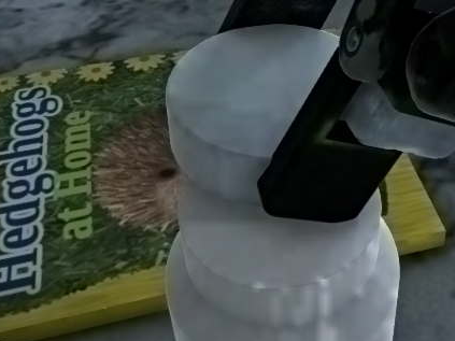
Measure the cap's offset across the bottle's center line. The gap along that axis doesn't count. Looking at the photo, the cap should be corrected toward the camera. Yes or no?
Yes
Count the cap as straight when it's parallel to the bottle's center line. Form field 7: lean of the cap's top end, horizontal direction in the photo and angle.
Right, 2°
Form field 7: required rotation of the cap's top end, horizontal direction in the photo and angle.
Left, 2°
